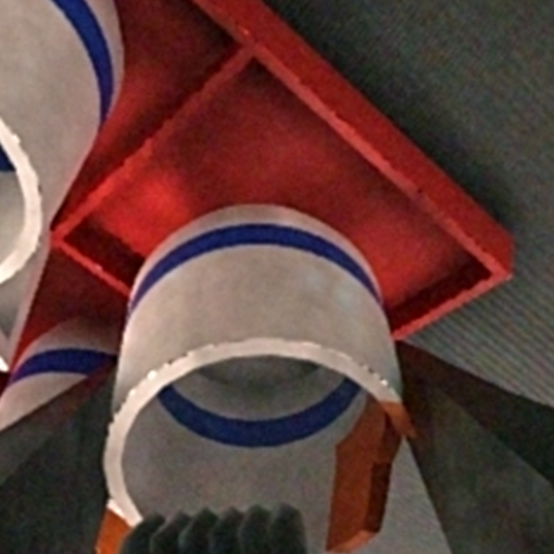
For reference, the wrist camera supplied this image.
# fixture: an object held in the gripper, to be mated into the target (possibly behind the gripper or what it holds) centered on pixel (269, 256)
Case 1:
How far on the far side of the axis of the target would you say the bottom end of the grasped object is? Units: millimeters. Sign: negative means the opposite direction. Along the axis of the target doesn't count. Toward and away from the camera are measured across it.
+0.6
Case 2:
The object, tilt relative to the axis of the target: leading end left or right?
Left
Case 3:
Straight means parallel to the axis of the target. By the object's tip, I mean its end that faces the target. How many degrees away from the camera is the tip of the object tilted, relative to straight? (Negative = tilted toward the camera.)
15°
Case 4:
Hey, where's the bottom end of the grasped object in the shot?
(254, 298)
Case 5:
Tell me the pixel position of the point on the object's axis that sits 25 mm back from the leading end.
(257, 361)
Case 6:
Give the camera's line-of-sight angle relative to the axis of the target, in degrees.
43
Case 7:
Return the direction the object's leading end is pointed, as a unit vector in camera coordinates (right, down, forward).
[-0.03, -0.55, 0.84]
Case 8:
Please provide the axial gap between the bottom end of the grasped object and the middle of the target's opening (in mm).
14.4
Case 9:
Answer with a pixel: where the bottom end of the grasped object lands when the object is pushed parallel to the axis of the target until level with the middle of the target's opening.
(266, 257)
